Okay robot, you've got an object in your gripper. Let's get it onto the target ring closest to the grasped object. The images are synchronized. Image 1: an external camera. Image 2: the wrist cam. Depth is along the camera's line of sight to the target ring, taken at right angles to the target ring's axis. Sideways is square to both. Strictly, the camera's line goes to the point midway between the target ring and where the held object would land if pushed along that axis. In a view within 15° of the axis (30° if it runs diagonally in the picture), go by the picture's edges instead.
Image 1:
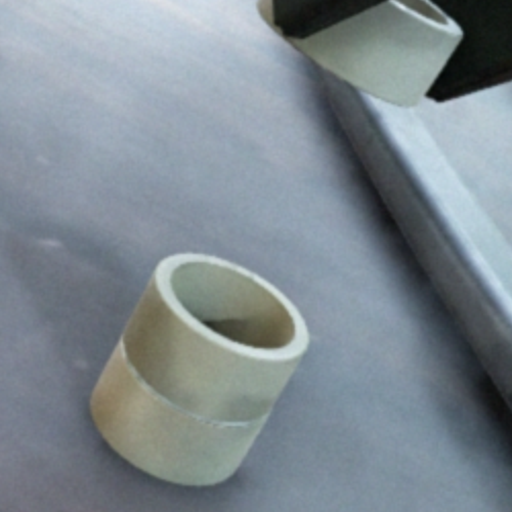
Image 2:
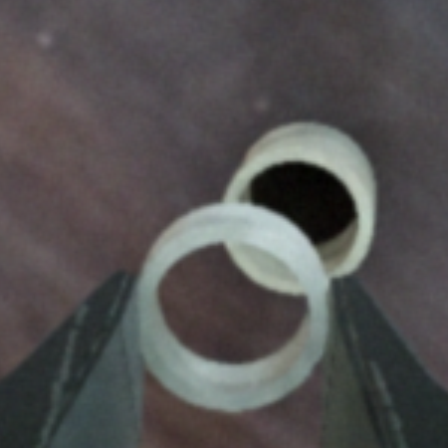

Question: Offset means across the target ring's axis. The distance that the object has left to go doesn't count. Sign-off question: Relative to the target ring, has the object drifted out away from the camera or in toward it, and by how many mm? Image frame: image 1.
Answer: In toward the camera, 2.6 mm
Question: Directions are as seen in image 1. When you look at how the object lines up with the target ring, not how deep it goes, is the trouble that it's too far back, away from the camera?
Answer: No
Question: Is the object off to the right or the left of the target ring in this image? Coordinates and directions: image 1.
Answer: The left
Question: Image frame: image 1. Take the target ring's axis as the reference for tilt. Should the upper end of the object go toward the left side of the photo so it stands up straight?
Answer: Yes
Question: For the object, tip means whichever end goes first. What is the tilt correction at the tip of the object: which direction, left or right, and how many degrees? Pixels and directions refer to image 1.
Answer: Right, 3°
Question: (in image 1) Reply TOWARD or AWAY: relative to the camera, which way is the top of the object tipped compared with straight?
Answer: AWAY
